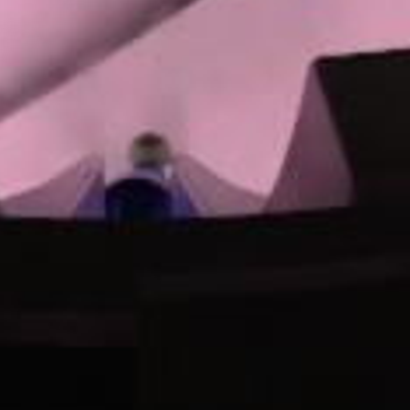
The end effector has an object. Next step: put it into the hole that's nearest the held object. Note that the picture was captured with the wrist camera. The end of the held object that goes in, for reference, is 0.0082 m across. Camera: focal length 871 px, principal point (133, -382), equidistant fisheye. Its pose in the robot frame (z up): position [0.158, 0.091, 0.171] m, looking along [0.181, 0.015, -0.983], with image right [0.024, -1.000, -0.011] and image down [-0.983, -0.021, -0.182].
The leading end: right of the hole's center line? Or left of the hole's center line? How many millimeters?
left, 0.5 mm
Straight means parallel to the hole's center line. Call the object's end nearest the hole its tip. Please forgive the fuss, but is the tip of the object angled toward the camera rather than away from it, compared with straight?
No
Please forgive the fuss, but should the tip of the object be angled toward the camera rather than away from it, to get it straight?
Yes
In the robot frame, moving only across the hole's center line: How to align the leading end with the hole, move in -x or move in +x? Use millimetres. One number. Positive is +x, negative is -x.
2.5
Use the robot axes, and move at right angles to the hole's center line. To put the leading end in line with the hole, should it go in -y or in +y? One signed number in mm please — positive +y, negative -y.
-0.4
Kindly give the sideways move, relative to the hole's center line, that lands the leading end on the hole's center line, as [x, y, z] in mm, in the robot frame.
[2.5, -0.4, 0.0]
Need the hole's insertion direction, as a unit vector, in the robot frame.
[0.00, 0.00, -1.00]
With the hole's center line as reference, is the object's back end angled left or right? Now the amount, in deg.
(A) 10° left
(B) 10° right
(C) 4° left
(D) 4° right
C
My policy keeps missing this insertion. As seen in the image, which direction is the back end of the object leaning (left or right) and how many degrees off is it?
Left, 4 degrees
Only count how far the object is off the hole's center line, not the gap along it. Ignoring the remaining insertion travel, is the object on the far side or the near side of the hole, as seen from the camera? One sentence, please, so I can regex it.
It is on the far side.
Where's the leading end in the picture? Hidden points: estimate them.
(147, 180)
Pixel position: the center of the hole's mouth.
(149, 153)
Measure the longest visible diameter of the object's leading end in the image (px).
42 px
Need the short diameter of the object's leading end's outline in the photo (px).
38 px
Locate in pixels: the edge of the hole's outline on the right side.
(171, 152)
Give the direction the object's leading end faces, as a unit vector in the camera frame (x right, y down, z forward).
[0.09, 0.42, 0.90]
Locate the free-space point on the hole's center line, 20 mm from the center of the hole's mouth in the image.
(150, 195)
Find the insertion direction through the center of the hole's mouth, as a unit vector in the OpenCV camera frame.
[0.01, 0.18, 0.98]
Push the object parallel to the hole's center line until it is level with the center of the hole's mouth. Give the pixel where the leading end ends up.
(147, 163)
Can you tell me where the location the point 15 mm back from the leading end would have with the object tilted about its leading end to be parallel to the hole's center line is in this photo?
(147, 214)
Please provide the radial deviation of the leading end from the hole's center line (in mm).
2.5 mm
